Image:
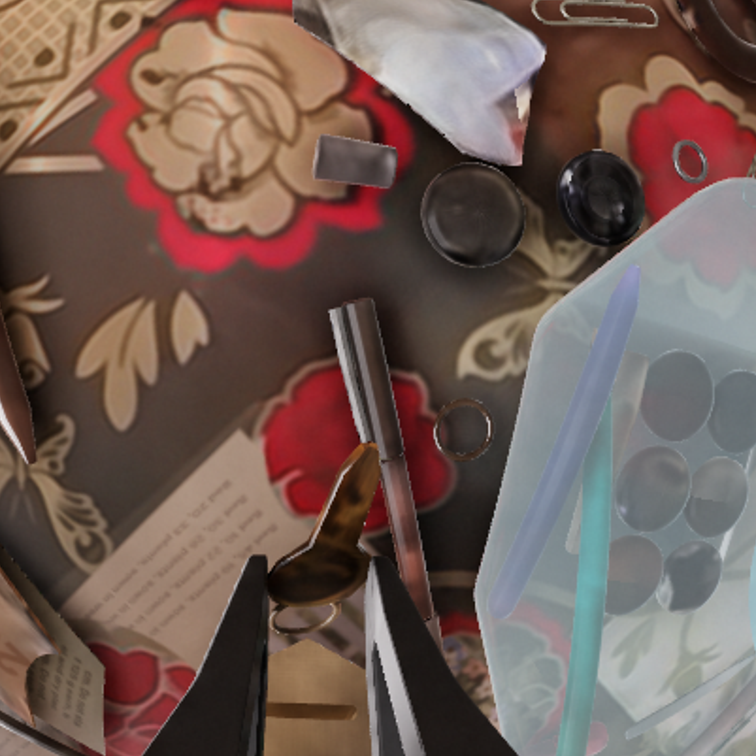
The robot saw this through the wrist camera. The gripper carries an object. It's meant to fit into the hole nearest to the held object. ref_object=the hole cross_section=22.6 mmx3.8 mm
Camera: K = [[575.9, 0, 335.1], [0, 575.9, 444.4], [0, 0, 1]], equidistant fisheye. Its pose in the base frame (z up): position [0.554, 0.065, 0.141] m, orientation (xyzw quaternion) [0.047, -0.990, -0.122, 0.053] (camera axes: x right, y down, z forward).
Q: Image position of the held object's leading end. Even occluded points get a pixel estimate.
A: (297, 633)

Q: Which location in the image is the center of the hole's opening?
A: (307, 711)

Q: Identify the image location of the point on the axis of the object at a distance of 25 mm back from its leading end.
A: (323, 566)

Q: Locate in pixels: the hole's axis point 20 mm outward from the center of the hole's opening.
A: (318, 683)

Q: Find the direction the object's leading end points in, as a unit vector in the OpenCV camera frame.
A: [-0.24, 0.74, 0.63]

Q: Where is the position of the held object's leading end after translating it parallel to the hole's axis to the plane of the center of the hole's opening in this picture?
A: (292, 653)

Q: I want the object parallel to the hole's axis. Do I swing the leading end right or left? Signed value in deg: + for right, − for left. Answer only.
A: 5

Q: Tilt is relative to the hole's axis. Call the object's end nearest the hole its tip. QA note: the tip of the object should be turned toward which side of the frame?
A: Right

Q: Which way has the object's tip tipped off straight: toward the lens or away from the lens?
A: Toward the lens, by 7°.

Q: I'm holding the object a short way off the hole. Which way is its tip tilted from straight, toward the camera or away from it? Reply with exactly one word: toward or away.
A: toward

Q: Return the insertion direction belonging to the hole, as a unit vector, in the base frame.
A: [0.00, 0.84, -0.54]

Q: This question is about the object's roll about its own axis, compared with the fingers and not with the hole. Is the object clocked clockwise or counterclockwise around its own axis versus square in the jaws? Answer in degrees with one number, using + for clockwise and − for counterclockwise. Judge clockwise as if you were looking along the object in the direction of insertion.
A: -13

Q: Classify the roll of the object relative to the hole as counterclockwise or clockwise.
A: Counterclockwise

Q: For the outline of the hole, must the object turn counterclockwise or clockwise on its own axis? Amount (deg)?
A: 12 deg clockwise

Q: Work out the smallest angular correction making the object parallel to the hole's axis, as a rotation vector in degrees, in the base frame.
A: [-6, 3, 5]

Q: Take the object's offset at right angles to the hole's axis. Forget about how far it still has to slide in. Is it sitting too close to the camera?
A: No

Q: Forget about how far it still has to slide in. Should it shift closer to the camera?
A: Yes
